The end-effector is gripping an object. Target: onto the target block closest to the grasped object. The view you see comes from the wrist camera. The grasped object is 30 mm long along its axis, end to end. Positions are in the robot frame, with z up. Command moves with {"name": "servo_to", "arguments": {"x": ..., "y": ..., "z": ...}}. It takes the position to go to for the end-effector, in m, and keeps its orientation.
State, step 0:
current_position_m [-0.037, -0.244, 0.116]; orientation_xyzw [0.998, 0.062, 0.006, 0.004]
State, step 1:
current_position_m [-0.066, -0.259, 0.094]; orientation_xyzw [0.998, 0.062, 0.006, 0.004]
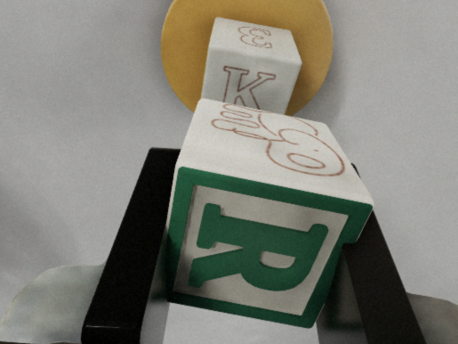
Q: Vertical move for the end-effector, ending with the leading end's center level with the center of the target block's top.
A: {"name": "servo_to", "arguments": {"x": -0.066, "y": -0.259, "z": 0.059}}
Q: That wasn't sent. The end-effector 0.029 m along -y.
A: {"name": "servo_to", "arguments": {"x": -0.066, "y": -0.288, "z": 0.094}}
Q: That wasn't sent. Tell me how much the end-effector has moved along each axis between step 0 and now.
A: [-0.029, -0.015, -0.022]
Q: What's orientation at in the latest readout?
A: [0.998, 0.062, 0.006, 0.004]
